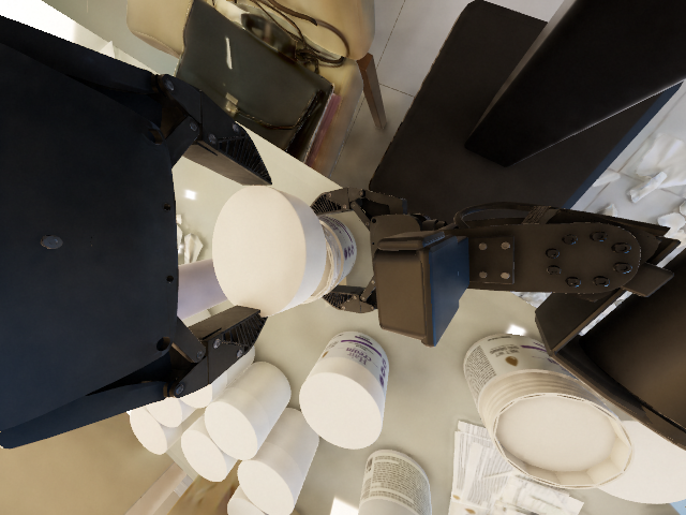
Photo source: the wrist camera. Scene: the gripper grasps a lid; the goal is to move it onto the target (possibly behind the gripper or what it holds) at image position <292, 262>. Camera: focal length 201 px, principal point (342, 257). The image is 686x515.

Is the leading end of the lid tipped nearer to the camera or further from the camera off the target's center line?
nearer
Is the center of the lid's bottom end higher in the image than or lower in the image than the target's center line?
higher
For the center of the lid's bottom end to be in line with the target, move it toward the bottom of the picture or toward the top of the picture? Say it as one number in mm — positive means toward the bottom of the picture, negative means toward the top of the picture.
15.0
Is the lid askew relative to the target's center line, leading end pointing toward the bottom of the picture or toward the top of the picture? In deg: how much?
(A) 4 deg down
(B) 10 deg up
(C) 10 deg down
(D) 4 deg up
C
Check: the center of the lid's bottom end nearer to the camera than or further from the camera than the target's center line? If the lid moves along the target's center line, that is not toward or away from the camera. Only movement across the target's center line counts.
nearer
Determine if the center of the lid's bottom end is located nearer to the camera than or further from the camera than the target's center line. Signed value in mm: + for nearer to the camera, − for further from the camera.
12.2
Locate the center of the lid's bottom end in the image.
(277, 251)
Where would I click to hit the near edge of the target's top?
(331, 250)
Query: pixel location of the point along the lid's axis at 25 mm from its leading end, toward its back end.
(253, 251)
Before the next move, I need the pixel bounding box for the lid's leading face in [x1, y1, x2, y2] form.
[238, 193, 326, 308]
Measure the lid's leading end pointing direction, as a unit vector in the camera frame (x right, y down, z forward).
[0.43, -0.04, 0.90]
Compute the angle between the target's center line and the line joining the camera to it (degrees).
34 deg
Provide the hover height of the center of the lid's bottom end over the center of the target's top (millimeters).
34.9 mm
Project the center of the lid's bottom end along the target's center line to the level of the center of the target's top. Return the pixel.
(297, 246)
